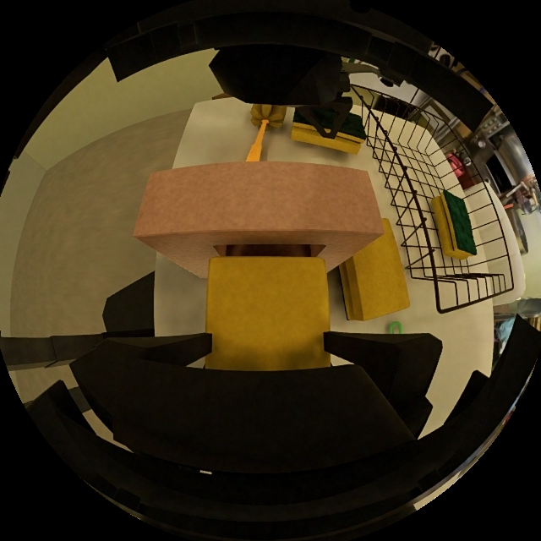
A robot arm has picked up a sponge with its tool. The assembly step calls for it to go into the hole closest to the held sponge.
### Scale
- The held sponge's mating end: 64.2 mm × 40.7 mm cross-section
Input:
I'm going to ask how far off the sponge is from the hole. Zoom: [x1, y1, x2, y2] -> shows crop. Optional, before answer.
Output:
[140, 170, 350, 380]
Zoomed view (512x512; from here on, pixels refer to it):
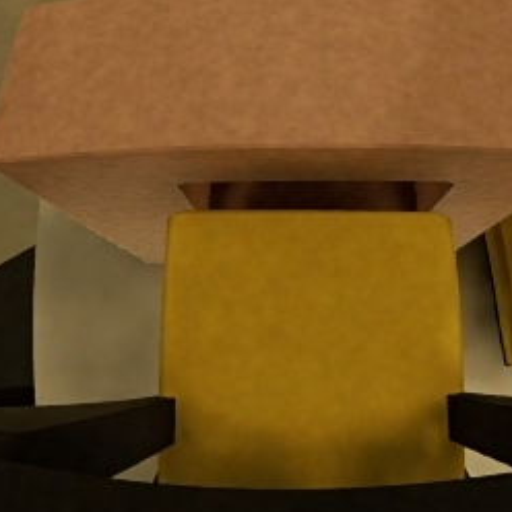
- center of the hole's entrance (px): [315, 207]
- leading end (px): [309, 234]
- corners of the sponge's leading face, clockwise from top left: [168, 207], [449, 207], [412, 254], [203, 254]
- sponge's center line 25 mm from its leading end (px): [309, 331]
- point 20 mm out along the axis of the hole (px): [316, 282]
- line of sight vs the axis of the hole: 73 deg
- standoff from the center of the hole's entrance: 7.8 mm
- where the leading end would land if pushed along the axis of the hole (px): [308, 205]
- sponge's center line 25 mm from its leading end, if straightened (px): [310, 331]
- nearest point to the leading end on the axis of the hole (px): [315, 235]
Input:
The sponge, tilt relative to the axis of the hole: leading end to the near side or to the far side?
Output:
far side
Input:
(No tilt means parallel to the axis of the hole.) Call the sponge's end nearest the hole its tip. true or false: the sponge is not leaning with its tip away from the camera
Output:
false
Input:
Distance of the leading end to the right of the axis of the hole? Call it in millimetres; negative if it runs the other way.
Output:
-1.7
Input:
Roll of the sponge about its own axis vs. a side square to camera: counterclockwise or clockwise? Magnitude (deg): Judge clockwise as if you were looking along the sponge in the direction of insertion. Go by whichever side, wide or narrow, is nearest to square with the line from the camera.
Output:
1 deg clockwise
